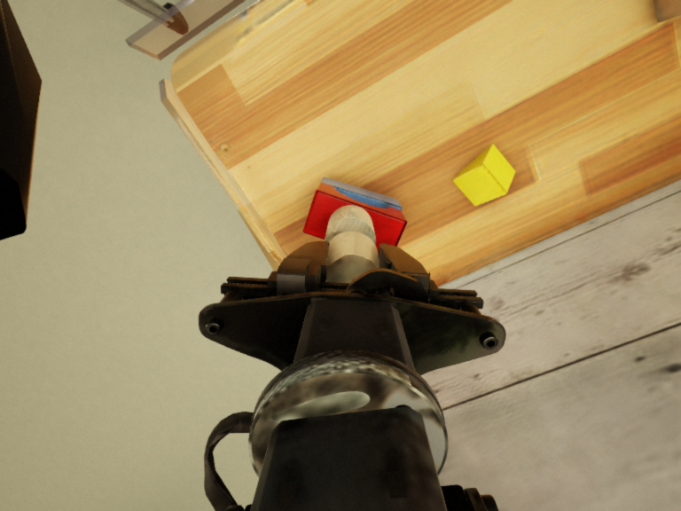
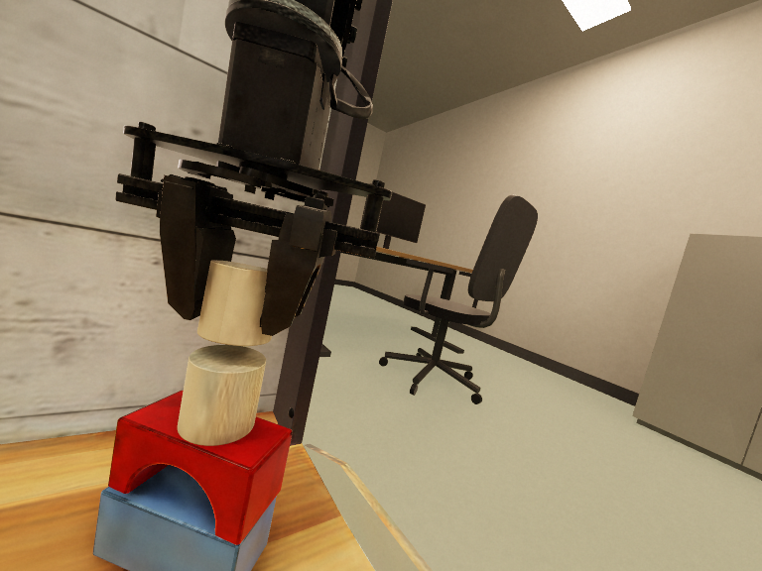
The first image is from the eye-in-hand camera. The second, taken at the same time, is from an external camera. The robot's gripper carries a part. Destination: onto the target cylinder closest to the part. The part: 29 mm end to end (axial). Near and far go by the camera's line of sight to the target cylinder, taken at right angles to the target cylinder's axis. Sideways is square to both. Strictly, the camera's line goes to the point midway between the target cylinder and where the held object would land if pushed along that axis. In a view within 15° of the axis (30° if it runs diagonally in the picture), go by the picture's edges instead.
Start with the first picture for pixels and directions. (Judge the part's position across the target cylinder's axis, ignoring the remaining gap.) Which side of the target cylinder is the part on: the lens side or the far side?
the far side
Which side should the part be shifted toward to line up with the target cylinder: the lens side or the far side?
the lens side
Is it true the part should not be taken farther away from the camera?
Yes
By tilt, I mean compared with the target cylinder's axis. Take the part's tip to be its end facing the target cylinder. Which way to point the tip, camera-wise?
Away from the camera.
